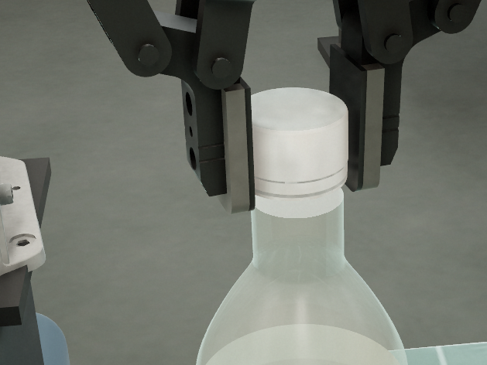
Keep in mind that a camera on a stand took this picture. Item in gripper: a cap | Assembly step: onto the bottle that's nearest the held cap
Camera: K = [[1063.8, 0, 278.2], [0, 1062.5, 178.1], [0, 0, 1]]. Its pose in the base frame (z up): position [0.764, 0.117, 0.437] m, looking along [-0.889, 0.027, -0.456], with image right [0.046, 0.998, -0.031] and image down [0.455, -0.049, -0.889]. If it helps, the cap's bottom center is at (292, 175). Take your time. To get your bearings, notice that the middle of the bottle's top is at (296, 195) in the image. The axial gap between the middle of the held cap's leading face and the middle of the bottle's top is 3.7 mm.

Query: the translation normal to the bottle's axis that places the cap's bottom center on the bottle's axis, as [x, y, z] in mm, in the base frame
[4.9, 0.9, 0.0]
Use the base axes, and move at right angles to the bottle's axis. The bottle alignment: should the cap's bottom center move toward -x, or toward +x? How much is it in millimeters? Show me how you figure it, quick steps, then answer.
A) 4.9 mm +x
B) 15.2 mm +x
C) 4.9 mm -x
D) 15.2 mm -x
Move to the right ≈ 1.1 mm, along [0.05, 1.00, 0.00]
Move further from the camera ≈ -4.8 mm, along [-1.00, 0.05, 0.00]
x: 1.1 × 0.05 + -4.8 × -1.0 = 4.9 mm
So: A
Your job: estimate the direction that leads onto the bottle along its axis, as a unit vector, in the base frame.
[0.00, 0.00, -1.00]
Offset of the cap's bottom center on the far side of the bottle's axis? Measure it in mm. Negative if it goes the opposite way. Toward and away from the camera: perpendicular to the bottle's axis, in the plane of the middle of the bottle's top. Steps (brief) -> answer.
Bottom at (292, 175), bottle at (296, 195)
Gap along the axis ≈ 3.7 mm
Pushed straight on, it lands at (292, 187)
Its miss has a component of 8.0 px further from the camera
Scale that way ≈ 1.66 px/mm
Offset = 8.0 / 1.66 = 4.8 mm
So: +4.8
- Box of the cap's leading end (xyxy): [237, 152, 346, 201]
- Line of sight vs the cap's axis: 63°
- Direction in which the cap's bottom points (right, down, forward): [0.02, 0.89, 0.45]
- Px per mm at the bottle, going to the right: 3.6
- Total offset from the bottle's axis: 5.0 mm
